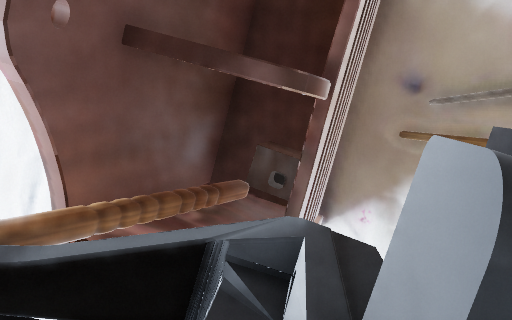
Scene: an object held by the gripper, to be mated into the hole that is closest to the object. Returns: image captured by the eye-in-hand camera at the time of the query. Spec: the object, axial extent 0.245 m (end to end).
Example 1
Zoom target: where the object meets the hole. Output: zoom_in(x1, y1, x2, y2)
zoom_in(210, 150, 310, 250)
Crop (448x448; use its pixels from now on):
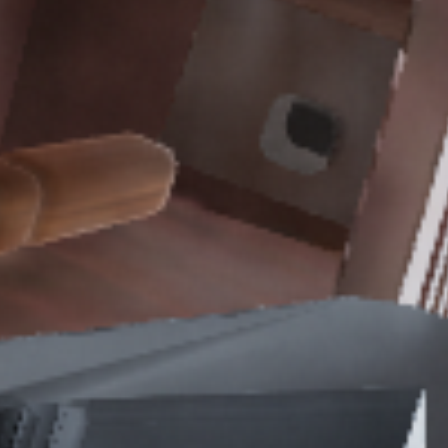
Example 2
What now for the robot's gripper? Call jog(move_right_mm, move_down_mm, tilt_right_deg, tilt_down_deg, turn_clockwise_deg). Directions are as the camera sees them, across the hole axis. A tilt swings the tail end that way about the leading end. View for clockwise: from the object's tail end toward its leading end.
jog(8.8, 0.2, 8, 3, 0)
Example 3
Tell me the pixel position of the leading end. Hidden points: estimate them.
(141, 173)
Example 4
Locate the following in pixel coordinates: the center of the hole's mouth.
(299, 134)
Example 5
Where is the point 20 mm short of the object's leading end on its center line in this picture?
(49, 192)
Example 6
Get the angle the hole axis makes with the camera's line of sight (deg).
14 deg
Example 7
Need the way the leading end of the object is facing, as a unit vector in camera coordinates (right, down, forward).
[0.38, -0.03, 0.93]
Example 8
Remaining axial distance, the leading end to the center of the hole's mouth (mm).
Unclear when looking along the axis: roughly 12 to 38 mm. A look from the side would help.
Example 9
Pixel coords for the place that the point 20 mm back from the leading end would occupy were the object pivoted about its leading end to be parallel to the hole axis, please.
(80, 206)
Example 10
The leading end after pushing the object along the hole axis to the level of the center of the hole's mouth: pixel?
(221, 130)
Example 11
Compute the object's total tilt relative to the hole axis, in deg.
9 deg
